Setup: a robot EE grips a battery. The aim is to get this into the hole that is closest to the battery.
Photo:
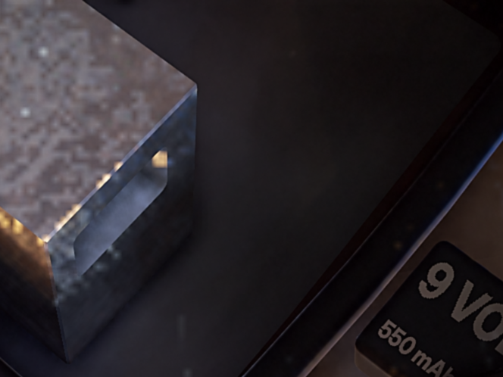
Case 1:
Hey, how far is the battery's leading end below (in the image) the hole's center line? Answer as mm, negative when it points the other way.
-18
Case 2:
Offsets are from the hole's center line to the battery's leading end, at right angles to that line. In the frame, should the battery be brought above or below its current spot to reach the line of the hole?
Below
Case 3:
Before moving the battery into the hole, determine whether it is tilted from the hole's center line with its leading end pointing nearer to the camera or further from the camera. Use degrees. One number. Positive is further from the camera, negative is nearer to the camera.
1
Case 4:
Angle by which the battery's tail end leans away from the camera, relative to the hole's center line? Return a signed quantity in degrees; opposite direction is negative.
-1
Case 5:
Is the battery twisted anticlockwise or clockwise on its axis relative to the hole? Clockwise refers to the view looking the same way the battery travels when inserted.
anticlockwise
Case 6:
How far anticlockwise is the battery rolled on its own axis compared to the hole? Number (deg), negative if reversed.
9
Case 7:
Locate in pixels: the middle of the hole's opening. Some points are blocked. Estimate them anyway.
(121, 212)
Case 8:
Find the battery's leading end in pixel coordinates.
(395, 300)
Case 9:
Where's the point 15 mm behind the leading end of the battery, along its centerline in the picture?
(461, 350)
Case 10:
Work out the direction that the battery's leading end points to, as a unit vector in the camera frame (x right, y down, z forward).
[-0.75, -0.60, 0.28]
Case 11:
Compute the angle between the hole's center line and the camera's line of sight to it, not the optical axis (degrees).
72
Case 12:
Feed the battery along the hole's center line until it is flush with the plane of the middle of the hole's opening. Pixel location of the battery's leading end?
(176, 137)
